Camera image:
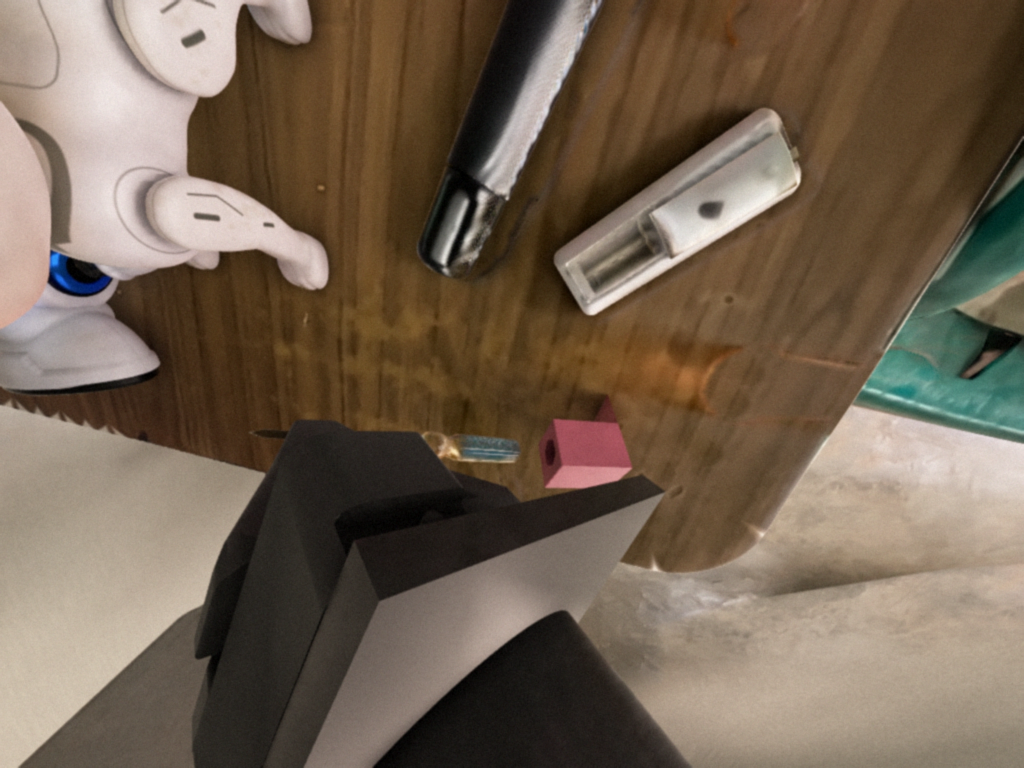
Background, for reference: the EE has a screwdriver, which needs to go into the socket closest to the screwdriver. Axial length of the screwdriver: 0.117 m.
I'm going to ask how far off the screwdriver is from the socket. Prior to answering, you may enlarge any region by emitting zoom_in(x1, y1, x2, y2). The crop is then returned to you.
zoom_in(420, 370, 580, 530)
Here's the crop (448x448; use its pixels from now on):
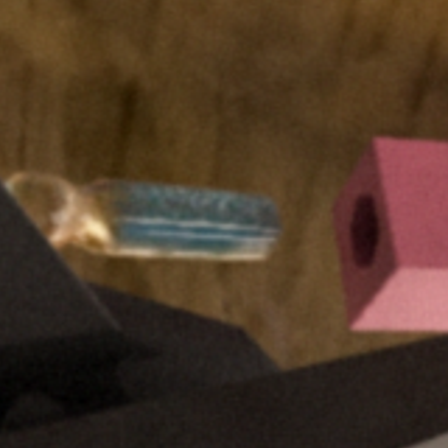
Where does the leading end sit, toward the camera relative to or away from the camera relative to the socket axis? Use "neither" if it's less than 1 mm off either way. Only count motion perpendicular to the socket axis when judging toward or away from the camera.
Away
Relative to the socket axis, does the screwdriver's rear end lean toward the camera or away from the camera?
Toward
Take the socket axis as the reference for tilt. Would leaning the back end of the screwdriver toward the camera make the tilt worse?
Yes
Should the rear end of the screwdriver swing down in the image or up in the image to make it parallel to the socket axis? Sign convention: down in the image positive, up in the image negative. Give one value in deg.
+1.1
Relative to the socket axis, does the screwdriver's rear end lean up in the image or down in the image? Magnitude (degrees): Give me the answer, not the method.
Up, 1.1°
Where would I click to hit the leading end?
(268, 227)
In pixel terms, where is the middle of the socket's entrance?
(364, 231)
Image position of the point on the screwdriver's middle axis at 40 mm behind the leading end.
(93, 215)
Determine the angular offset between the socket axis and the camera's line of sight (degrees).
69.4°
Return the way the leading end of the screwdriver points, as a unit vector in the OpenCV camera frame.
[0.74, 0.18, 0.64]
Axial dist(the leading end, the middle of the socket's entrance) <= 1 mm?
No
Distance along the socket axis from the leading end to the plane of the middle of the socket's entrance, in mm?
17.7 mm
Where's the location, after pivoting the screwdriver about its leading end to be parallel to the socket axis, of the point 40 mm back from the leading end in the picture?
(60, 218)
